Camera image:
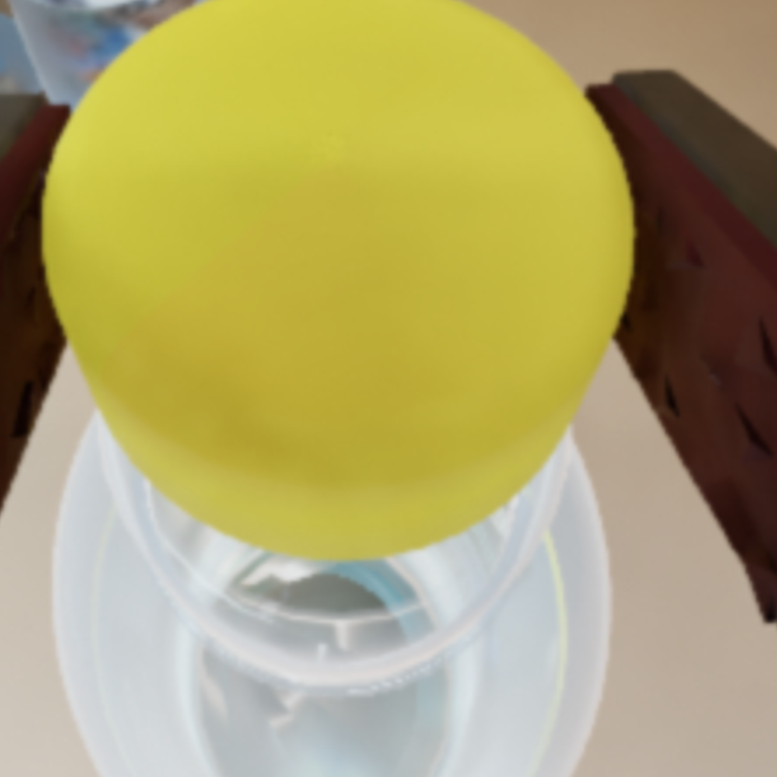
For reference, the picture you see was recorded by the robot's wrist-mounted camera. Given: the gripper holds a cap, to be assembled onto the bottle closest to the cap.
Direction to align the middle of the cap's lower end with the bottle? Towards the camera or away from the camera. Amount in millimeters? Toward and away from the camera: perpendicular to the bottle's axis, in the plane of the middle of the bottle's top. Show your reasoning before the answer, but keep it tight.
Lower end at (330, 282), bottle at (330, 373)
Gap along the axis ≈ 3.0 mm
Pushed straight on, it lands at (329, 298)
Its miss has a component of 75.1 px away from the camera
Scale that way ≈ 11.83 px/mm
Offset = 75.1 / 11.83 = 6.3 mm
Answer: Towards, 6.3 mm
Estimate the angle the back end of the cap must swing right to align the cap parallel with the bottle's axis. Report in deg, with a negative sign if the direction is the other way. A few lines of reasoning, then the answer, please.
Lower end at (330, 282)
10 mm back along its center line: (330, 214)
If it were straight, that would be at (331, 218)
The difference has a component of 0.8 px left
At about 13.78 px/mm, that's 0.8 / 13.78 = 0.1 mm
Its back end leans asin(0.1 / 10) = 1° that way, so its lower end points right
Answer: 1
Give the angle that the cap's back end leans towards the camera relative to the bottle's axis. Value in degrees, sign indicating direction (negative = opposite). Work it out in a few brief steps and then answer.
If it were straight, the cap would be seen about 26° from end-on
It's seen about 28° from end-on
Its back end leans 28 - 26 = 2° away from the camera, so its lower end points towards the camera
Answer: -2
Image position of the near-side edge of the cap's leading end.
(323, 564)
